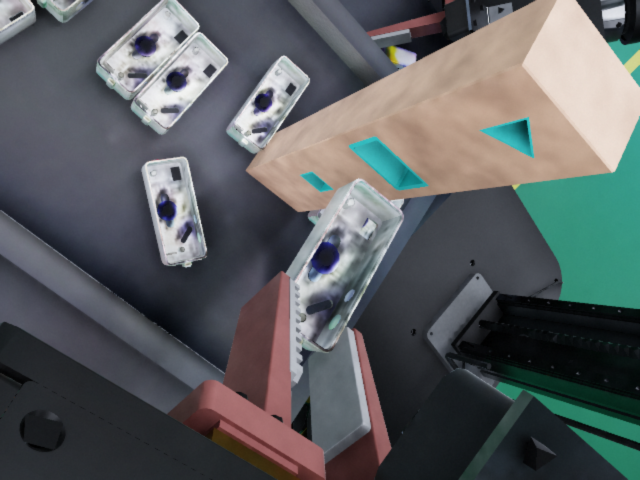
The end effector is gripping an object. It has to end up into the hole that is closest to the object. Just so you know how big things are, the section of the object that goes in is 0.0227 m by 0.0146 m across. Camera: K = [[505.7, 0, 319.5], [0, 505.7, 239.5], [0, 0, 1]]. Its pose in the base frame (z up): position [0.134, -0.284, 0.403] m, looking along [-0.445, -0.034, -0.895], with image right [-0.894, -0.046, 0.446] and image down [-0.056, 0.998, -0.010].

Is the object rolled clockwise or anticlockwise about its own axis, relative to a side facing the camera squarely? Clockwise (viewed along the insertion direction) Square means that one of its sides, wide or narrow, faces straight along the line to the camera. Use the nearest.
clockwise

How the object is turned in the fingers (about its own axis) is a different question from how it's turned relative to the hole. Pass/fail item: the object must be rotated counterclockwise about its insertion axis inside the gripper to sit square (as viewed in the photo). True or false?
False

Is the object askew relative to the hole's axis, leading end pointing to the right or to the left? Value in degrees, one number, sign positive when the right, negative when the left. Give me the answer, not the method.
0

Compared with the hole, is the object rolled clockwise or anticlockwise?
anticlockwise

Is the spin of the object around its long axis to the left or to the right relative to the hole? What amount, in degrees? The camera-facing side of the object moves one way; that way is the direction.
left, 7°

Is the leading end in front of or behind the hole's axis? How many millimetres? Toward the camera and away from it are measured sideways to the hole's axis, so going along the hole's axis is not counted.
in front, 14 mm

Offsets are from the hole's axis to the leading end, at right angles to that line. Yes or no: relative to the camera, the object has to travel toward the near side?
No

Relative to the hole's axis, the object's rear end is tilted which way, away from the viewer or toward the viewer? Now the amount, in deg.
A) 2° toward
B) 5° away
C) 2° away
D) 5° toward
D

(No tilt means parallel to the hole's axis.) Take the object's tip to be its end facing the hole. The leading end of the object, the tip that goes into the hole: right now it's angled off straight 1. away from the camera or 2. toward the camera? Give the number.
1

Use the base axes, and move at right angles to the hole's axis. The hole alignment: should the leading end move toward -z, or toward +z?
-z

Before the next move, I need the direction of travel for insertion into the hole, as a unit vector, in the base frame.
[-0.52, -0.85, 0.00]

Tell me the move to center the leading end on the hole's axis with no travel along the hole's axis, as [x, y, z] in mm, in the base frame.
[-3.6, 2.2, -13.6]

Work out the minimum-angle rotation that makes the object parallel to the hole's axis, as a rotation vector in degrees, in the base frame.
[-4, 2, 2]
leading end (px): [374, 197]
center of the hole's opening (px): [387, 165]
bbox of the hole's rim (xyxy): [352, 140, 423, 187]
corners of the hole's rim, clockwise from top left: [352, 148], [377, 140], [423, 183], [396, 187]
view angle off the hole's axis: 64°
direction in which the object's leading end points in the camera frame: [0.49, -0.80, 0.34]
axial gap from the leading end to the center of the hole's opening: 20 mm
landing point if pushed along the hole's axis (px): [400, 153]
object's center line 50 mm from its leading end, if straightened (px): [302, 317]
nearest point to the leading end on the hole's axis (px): [362, 206]
